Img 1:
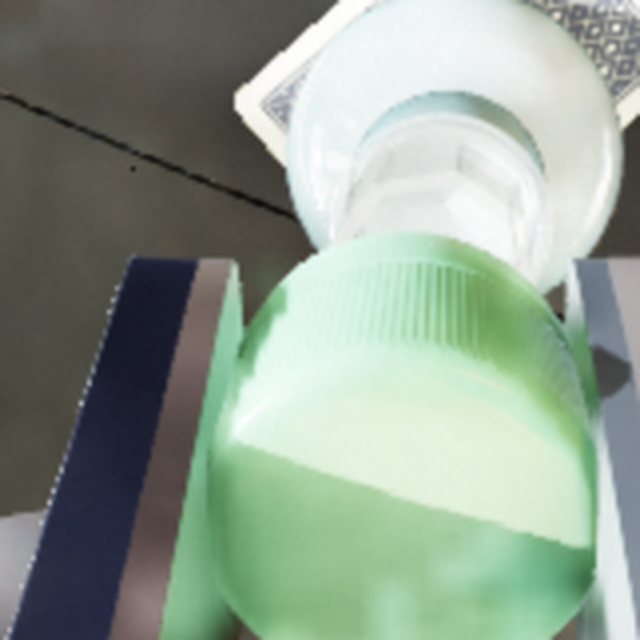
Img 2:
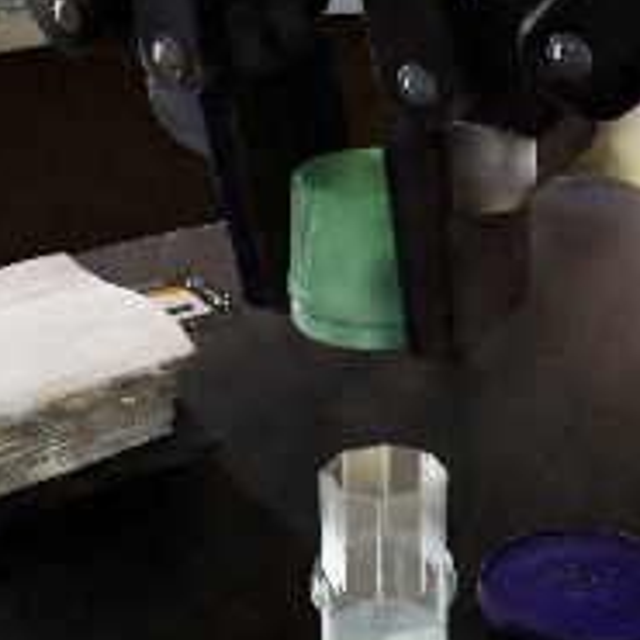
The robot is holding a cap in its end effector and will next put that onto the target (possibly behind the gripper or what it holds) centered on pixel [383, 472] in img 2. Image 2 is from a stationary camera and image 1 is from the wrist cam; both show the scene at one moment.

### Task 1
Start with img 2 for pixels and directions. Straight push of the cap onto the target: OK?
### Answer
No. Tilt the cap's rear end 5.9° away from the viewer, pivoting on its leading end. Then slide it straight on.
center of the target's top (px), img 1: [431, 272]
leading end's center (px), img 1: [406, 384]
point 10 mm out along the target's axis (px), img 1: [426, 301]
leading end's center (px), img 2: [376, 312]
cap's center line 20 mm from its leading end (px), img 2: [381, 185]
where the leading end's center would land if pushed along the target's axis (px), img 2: [374, 475]
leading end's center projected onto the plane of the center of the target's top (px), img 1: [425, 287]
